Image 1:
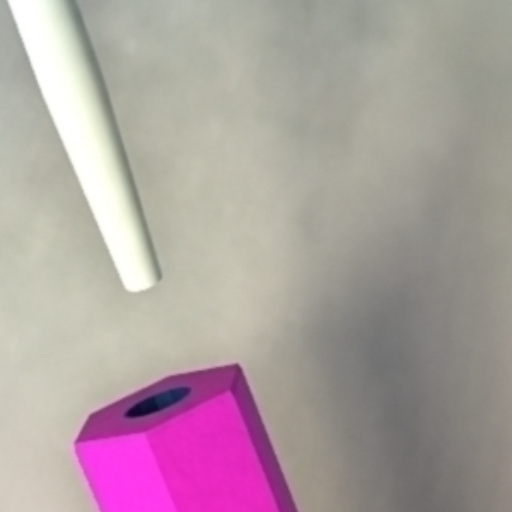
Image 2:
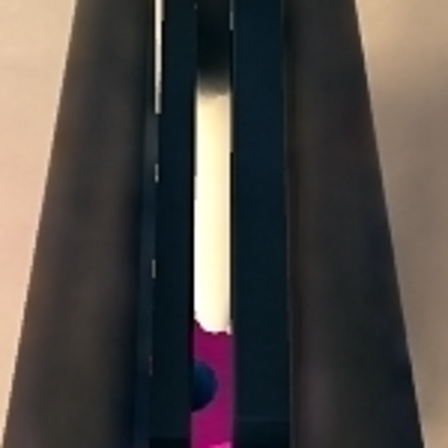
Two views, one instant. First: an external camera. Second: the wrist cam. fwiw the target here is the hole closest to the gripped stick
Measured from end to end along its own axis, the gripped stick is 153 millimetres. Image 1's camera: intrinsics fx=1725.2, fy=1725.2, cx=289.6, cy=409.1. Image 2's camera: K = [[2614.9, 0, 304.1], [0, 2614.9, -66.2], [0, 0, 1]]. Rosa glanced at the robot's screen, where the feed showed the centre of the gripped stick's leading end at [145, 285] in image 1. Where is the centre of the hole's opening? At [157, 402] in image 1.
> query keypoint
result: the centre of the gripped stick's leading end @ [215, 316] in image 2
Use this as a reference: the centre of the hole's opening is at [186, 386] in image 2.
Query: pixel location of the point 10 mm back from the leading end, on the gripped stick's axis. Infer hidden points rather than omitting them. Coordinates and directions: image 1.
[106, 177]

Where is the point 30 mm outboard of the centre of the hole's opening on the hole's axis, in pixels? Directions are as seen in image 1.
[16, 57]

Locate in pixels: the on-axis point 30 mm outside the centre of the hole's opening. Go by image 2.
[177, 211]

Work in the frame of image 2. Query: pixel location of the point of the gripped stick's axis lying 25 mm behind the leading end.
[215, 233]

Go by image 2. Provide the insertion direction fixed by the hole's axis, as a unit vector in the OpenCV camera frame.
[-0.01, 0.63, 0.77]

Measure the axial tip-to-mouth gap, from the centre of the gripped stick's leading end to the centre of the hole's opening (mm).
9.1

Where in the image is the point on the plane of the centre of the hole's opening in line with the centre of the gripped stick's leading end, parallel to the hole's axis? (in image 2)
[216, 366]

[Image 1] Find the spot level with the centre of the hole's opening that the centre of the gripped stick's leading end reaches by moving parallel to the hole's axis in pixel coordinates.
[185, 384]

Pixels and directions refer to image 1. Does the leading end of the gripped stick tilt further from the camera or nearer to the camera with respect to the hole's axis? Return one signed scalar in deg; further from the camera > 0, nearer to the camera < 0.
15

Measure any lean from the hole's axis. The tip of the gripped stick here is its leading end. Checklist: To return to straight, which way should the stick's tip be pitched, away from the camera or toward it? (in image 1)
The tip should be pitched 15° toward the camera.

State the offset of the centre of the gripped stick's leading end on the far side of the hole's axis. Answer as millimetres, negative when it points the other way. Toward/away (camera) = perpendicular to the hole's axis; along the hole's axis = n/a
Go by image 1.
2.2

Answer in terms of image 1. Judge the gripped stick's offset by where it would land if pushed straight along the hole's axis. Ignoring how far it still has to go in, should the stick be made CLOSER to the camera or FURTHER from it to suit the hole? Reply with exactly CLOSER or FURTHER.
CLOSER

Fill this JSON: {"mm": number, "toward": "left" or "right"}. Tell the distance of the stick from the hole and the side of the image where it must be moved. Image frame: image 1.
{"mm": 2.7, "toward": "left"}

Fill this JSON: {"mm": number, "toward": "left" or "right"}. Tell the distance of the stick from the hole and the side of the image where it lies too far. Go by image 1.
{"mm": 2.7, "toward": "right"}

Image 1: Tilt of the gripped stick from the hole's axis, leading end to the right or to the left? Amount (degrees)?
2 degrees left

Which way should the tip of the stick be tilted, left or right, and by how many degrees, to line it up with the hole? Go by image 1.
Right, 2 degrees

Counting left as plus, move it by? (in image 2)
2.9 mm
